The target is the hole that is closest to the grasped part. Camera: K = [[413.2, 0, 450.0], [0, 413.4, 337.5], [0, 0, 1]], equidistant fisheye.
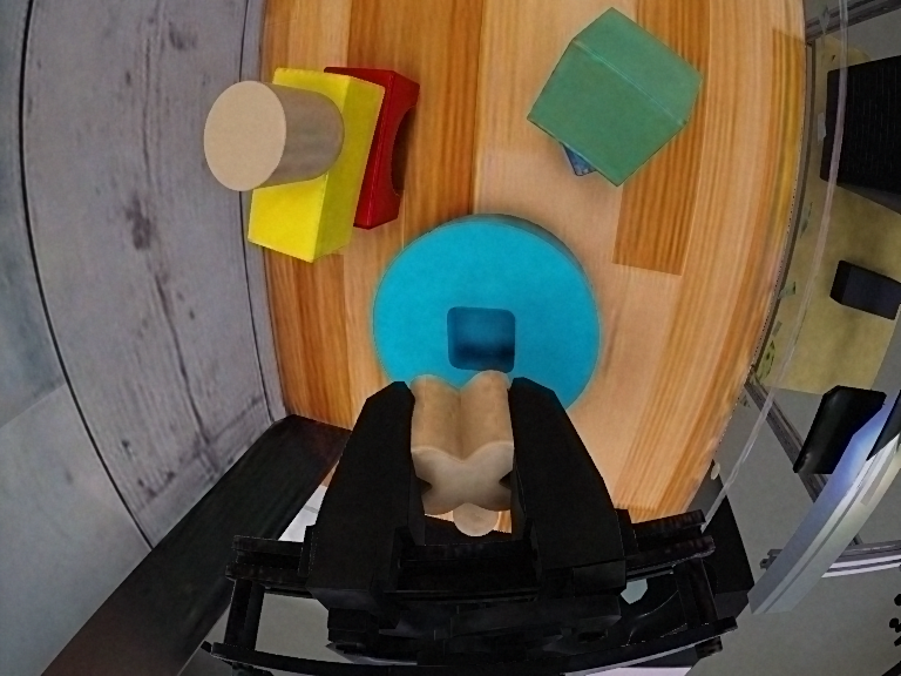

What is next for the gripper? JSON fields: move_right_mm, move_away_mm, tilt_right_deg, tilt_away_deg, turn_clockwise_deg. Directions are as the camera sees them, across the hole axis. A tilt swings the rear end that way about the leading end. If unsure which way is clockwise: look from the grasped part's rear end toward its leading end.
{"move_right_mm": -2.8, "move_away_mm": 4.5, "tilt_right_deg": -17, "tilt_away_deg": -3, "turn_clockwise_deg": 2}
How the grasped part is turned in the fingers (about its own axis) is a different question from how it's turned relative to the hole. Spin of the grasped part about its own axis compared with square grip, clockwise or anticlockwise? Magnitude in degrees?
1° anticlockwise
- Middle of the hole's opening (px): [480, 340]
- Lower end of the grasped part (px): [461, 410]
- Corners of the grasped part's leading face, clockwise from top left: [406, 375], [509, 367], [508, 439], [420, 446]
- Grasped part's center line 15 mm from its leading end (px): [463, 452]
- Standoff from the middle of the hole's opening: 52.6 mm
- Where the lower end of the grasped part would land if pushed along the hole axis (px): [491, 333]
